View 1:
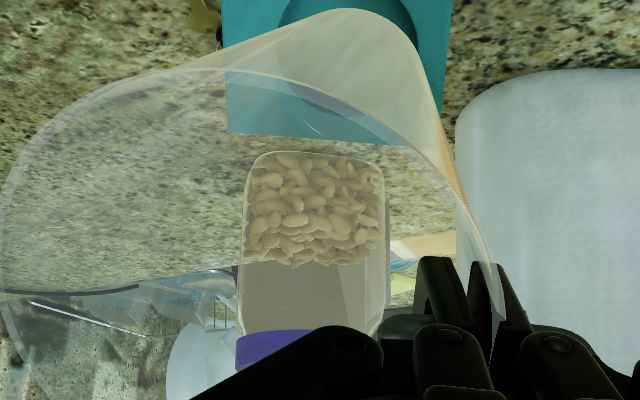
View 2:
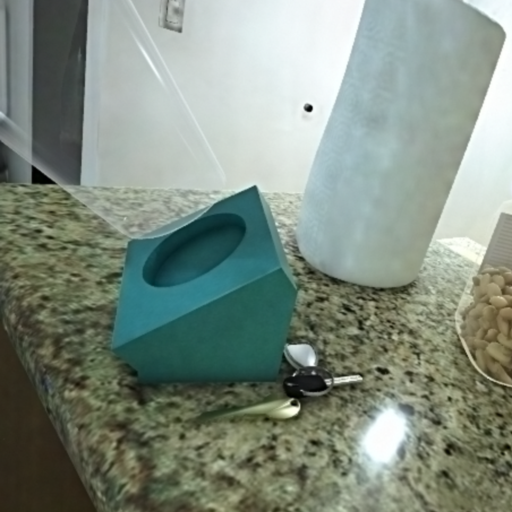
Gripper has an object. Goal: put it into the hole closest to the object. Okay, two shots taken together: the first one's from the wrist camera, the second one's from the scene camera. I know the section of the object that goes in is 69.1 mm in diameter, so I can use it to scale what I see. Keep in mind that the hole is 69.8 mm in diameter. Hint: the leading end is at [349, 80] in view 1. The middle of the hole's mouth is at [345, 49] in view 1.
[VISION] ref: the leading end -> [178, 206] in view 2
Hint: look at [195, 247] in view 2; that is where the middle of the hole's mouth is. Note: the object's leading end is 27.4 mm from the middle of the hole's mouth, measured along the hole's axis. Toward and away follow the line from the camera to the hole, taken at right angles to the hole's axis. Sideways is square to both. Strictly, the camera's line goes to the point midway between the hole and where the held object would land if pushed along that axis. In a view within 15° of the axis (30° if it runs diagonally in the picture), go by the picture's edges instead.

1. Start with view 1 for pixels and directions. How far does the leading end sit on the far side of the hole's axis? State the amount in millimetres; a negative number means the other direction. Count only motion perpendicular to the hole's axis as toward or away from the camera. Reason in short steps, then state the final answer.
View 1: leading end at [349, 80], hole at [345, 49]
View 2: leading end at [178, 206], hole at [195, 247]
Let g be the gap along the axis, d the offset away from view 1's camera, and s the offset to the right in view 1
s ≈ 8.3 mm
In view 1 it looks 11.3 mm out along the axis: 0.3 g + 0.95 d - 0.04 s = 11.3
In view 2 it looks 26.1 mm out along the axis: 0.89 g - 0.3 d + 0.35 s = 26.1
Solving: g = 27.3 mm, d = 3.6 mm
Final answer: 3.6

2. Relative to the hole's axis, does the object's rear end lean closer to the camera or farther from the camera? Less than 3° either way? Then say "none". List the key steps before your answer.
If it were straight, the object would be seen about 20° from end-on
It's seen about 18° from end-on
Its rear end leans 20 - 18 = 2° closer to the camera, so its leading end points farther from the camera
Final answer: none
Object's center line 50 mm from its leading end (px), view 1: [332, 118]
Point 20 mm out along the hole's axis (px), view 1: [339, 61]
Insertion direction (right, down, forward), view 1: [0.18, -0.46, 0.87]
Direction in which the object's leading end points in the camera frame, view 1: [0.17, -0.44, 0.88]
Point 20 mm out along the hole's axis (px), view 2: [175, 224]
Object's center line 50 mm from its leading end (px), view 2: [119, 135]
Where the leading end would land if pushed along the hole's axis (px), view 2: [204, 237]
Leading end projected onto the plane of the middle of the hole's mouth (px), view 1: [357, 63]
